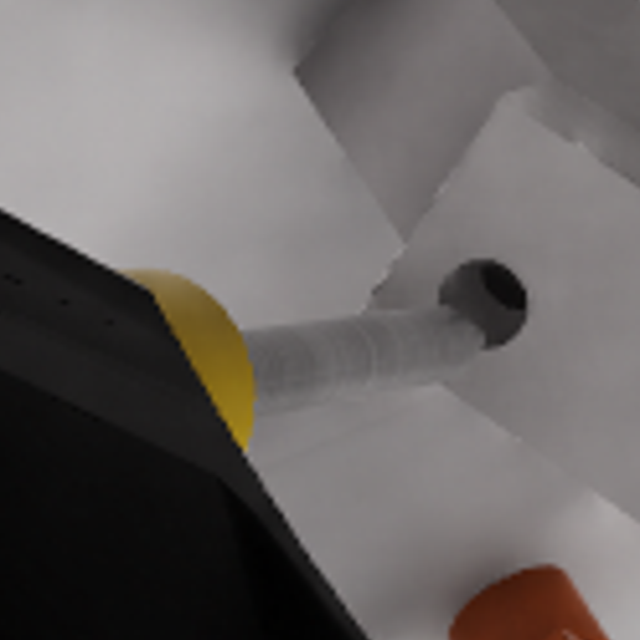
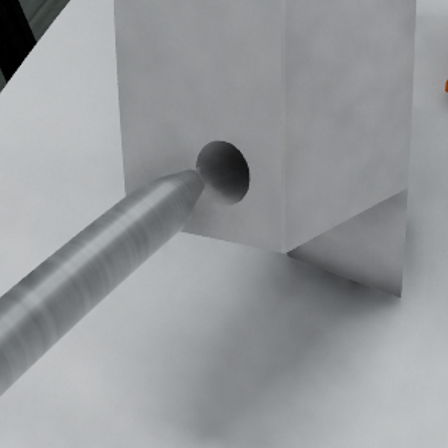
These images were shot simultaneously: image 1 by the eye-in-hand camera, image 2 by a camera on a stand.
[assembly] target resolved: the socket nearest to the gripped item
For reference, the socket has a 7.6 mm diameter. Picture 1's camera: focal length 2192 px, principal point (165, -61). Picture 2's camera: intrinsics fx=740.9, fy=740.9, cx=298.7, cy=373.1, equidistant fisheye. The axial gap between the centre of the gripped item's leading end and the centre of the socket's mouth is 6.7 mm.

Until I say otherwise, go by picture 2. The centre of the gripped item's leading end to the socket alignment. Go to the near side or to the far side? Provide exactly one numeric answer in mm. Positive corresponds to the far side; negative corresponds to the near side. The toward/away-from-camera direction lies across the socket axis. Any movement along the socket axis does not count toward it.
2

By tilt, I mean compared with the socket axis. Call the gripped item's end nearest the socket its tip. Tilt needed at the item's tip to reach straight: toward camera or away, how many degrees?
Away, 2°

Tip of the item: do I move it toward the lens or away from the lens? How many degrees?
Away from the lens, 2°

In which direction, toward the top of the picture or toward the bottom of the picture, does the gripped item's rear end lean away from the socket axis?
Down

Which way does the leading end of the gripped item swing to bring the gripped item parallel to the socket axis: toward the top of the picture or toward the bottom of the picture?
Down

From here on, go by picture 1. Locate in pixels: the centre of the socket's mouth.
(482, 304)

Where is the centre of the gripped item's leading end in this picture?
(469, 338)

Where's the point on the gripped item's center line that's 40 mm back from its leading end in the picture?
(234, 376)

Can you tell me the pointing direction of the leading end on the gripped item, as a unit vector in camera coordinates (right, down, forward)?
[0.50, 0.10, 0.86]

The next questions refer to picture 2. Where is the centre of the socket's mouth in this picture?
(222, 173)

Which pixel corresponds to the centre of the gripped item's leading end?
(195, 179)

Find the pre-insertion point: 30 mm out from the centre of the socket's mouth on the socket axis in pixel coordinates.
(7, 257)

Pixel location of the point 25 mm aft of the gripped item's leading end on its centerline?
(28, 320)

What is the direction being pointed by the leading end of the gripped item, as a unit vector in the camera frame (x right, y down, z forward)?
[0.47, -0.62, 0.63]

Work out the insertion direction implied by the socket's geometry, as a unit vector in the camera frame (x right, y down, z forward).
[0.52, -0.42, 0.74]

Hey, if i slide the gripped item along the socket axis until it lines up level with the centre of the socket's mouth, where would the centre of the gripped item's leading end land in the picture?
(233, 166)

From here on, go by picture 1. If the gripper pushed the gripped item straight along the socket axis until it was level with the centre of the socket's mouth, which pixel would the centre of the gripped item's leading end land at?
(482, 326)
